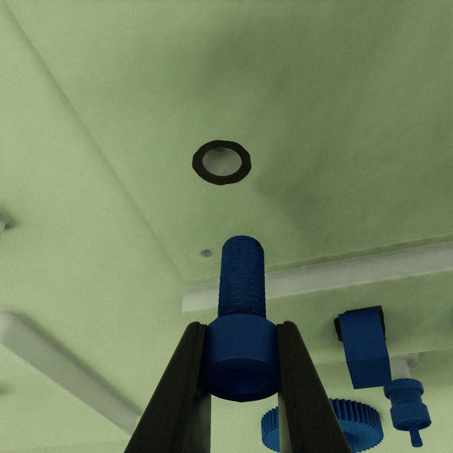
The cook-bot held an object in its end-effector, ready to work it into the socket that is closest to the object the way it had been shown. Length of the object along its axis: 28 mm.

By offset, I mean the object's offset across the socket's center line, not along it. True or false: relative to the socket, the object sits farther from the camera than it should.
True
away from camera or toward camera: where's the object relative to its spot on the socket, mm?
away from camera, 5.6 mm
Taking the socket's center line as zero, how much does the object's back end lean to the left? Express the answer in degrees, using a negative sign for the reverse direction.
1
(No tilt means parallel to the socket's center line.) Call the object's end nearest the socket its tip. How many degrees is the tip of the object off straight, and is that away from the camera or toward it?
6°, away from the camera
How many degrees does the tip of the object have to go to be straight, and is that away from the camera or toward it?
6°, toward the camera
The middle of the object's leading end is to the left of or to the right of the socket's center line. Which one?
right
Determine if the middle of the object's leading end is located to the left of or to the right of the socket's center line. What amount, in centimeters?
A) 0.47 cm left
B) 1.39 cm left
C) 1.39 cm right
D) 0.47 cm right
D
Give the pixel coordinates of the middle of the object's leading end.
(243, 250)
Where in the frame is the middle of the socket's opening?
(221, 163)
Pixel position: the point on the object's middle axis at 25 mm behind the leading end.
(242, 362)
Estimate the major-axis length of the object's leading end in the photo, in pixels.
42 px
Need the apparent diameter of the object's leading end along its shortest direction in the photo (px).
30 px
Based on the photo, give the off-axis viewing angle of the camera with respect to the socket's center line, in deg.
39°
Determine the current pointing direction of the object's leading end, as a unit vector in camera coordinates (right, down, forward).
[0.03, -0.66, 0.75]
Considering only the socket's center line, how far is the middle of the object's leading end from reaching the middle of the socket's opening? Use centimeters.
2.02 cm
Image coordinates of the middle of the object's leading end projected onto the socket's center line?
(219, 231)
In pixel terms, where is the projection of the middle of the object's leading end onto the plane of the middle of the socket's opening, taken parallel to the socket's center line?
(242, 183)
